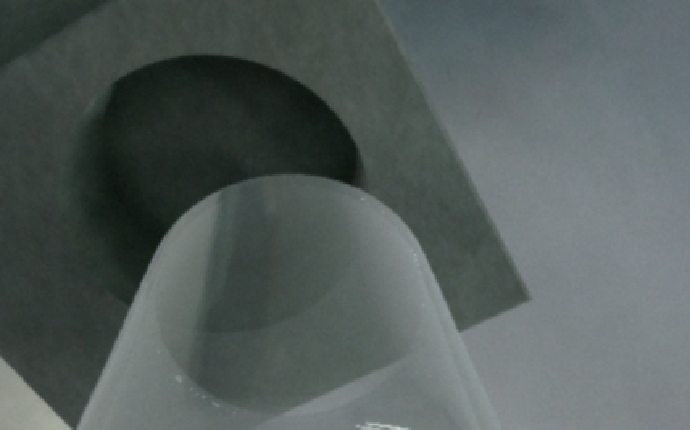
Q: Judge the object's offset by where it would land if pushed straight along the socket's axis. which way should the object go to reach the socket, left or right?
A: left
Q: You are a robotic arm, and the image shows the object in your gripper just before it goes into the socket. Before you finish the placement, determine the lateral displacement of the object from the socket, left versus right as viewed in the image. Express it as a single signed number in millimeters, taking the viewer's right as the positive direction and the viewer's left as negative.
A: +20.9 mm
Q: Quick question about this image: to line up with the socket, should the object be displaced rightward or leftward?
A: It should be displaced leftward.
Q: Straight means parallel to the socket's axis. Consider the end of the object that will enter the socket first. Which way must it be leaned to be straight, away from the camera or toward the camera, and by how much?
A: Toward the camera, 3°
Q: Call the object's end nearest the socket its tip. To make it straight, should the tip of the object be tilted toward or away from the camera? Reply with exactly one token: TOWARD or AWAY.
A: TOWARD
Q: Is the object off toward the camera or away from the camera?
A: away from the camera
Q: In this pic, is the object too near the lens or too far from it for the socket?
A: Too far
